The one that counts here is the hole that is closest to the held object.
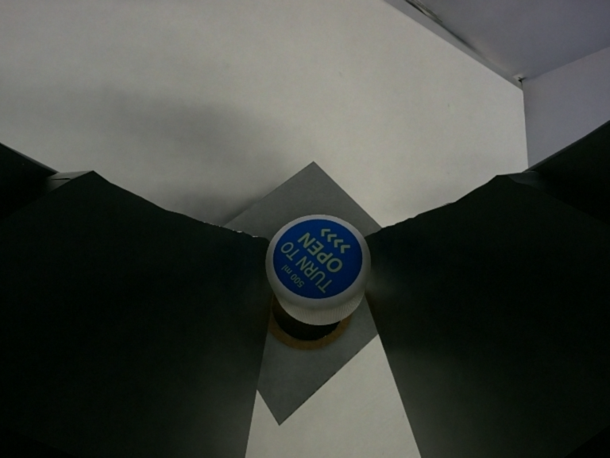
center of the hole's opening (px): (306, 297)
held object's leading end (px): (319, 277)
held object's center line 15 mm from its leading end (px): (317, 256)
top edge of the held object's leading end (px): (318, 238)
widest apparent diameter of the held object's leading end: 92 px
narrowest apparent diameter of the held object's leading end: 86 px
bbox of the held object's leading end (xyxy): [274, 238, 365, 325]
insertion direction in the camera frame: [0.08, 0.37, 0.93]
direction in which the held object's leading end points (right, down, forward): [0.08, 0.56, 0.82]
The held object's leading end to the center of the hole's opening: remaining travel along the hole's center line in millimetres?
Can't tell exactly when looking along the axis: probably 21 to 32 mm. A side view would settle it.
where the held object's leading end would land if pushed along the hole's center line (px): (320, 288)
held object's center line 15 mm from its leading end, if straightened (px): (317, 267)
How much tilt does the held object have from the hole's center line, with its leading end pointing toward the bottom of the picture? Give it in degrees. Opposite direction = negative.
+12.6
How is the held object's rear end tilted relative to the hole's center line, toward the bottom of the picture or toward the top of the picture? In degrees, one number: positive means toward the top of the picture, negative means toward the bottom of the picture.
+12.6
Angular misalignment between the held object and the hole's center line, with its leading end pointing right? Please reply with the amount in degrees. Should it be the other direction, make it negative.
0.0
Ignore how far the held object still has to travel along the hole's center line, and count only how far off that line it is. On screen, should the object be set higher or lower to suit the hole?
lower
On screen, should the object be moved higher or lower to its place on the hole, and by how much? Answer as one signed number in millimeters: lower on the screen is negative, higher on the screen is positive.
-4 mm
